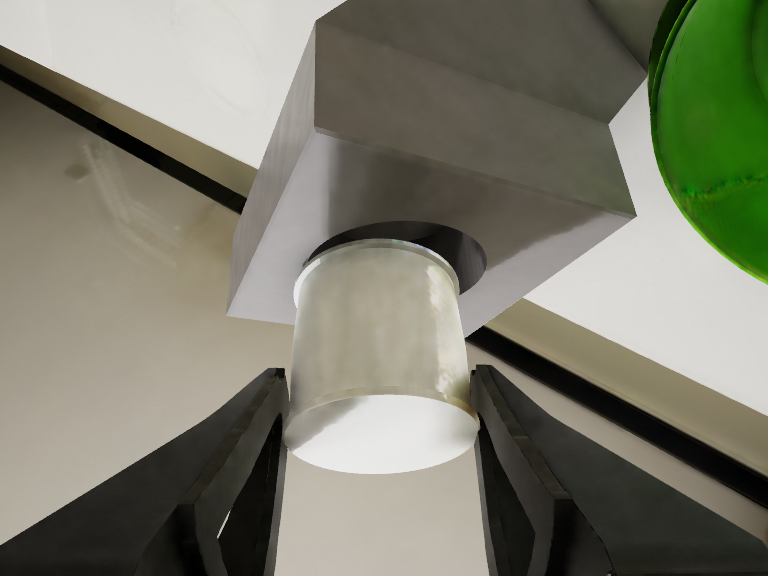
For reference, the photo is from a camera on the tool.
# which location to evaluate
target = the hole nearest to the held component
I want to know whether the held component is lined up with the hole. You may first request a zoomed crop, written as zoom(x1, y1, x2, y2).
zoom(220, 110, 600, 490)
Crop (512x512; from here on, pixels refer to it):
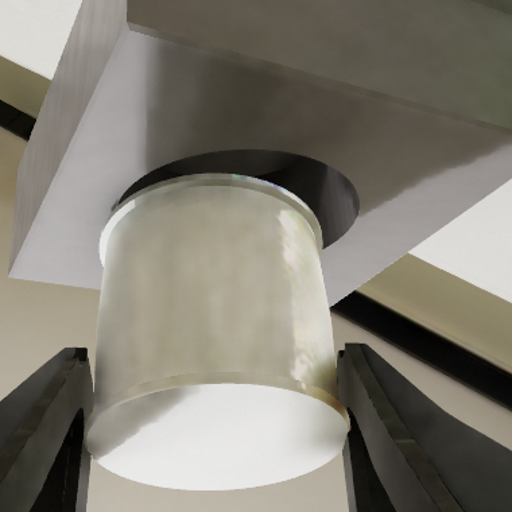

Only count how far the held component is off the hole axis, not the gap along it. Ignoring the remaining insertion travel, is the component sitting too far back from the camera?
Yes.

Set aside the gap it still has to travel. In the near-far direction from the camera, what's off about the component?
It's too far from the camera.

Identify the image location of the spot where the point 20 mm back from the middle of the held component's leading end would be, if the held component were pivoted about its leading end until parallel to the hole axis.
(215, 332)

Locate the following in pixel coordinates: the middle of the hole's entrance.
(237, 219)

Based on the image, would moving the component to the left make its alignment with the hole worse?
Yes

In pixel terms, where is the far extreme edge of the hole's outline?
(238, 271)

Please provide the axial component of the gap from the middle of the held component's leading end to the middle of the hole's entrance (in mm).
4 mm

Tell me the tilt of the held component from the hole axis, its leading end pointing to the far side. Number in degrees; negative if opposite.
+10

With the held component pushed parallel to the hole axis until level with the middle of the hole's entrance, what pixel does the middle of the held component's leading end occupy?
(210, 229)

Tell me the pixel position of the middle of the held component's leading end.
(211, 247)

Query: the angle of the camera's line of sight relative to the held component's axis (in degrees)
53°

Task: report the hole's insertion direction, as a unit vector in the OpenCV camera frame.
[-0.05, -0.88, 0.47]

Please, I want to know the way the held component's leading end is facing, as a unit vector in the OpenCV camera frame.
[-0.03, -0.79, 0.62]

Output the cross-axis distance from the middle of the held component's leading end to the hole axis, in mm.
7 mm
